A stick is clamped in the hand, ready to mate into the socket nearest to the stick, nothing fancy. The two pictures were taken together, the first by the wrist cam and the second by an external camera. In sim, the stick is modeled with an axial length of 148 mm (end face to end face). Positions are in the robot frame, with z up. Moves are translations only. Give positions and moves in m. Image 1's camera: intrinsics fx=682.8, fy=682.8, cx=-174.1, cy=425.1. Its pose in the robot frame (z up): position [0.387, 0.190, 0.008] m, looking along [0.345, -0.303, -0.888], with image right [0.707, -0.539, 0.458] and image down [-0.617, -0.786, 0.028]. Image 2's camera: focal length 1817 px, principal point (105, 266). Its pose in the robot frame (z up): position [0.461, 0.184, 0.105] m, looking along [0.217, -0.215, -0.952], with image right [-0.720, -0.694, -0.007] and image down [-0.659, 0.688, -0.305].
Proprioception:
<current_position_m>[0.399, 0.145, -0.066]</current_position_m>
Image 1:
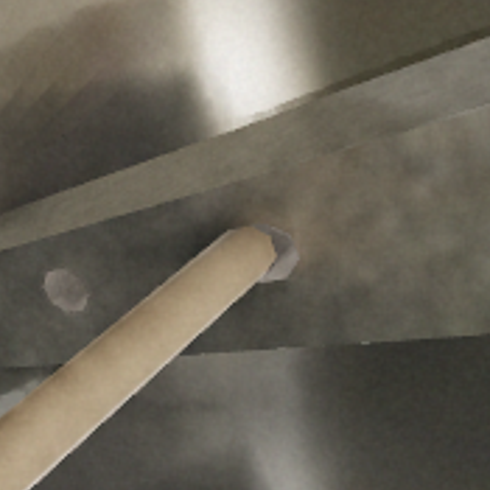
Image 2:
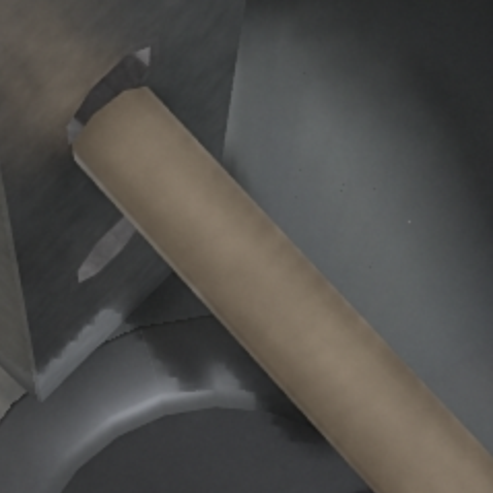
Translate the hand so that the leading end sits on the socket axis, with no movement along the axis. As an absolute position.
[0.399, 0.143, -0.065]
